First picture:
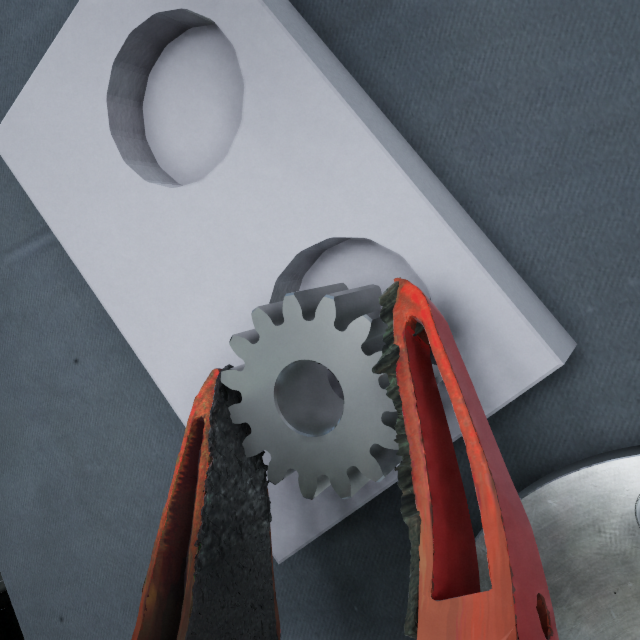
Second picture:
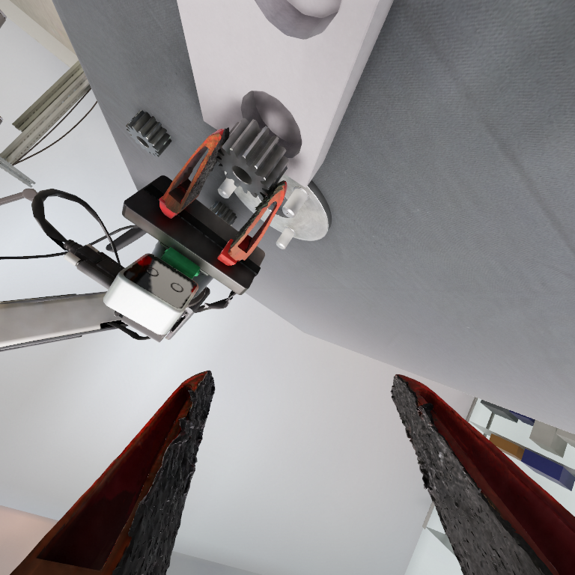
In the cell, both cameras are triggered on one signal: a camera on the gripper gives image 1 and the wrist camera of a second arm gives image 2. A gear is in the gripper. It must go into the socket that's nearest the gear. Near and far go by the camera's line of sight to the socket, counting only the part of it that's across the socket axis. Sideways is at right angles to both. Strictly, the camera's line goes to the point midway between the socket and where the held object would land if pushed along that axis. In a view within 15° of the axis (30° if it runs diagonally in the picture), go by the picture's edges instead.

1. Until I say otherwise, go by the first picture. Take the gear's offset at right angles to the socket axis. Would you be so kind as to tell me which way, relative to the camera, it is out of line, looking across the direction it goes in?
Toward the camera
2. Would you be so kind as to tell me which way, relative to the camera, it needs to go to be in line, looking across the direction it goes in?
Away from the camera
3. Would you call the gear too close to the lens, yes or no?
Yes
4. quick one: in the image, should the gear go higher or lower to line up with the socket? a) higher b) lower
a
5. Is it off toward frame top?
No
